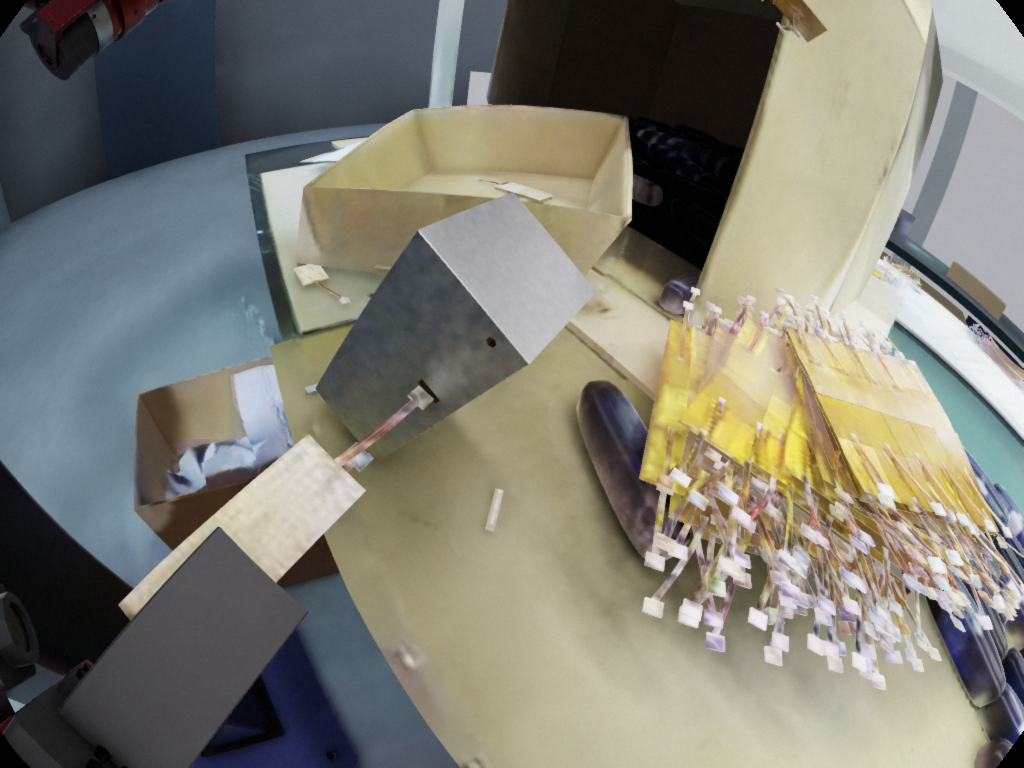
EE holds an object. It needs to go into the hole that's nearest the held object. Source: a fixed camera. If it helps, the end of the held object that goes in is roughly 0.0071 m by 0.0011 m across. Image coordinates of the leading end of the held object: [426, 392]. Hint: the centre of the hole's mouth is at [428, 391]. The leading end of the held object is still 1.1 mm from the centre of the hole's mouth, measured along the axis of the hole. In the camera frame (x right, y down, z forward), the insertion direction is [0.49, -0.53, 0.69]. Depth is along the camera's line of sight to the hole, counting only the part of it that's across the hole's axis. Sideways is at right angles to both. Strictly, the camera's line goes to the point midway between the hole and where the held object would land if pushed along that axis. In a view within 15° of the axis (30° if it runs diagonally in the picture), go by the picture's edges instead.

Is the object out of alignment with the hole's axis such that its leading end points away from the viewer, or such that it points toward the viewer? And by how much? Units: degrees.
5° away
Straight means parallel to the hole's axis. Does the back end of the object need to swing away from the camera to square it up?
Yes
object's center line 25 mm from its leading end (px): [378, 433]
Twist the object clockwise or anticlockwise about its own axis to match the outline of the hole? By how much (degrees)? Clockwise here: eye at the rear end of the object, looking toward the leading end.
12° clockwise
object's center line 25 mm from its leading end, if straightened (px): [376, 437]
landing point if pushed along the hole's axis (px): [428, 391]
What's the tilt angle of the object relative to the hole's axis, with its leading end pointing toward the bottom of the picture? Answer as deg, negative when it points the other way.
1
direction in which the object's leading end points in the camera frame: [0.46, -0.48, 0.75]
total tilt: 5°
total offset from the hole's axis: 0.3 mm
